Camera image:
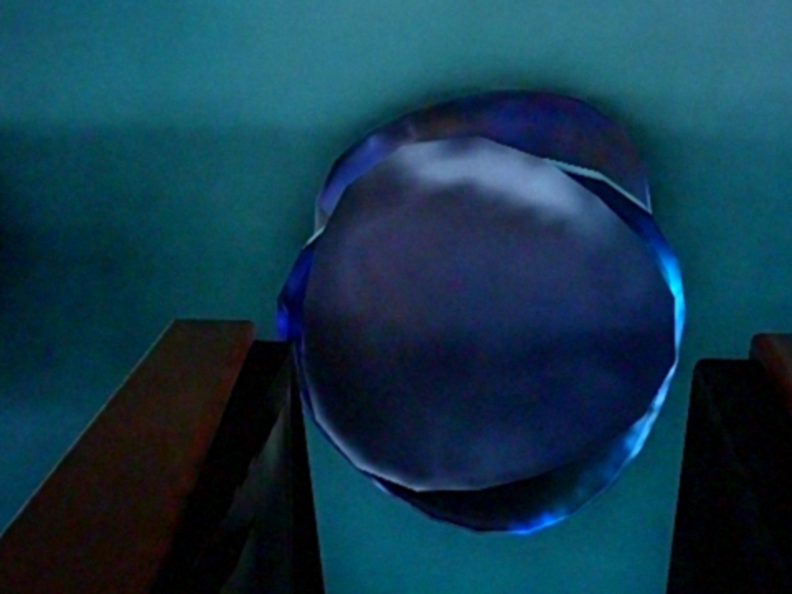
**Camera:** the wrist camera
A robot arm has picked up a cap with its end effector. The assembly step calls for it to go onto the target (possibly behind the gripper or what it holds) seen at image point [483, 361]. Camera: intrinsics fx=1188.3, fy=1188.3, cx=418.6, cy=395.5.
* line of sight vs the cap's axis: 22°
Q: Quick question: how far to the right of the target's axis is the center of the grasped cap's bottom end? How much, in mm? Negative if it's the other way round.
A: 0
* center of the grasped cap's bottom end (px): (478, 323)
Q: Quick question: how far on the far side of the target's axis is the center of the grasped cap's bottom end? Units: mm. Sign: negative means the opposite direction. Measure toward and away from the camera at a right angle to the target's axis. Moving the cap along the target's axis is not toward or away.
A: -3
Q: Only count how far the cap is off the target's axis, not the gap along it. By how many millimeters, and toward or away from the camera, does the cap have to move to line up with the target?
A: 3 mm away from the camera.
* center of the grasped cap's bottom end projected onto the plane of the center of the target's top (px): (478, 306)
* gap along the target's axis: 3 mm
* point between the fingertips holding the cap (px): (492, 559)
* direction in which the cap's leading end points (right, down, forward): [0.03, -0.43, 0.90]
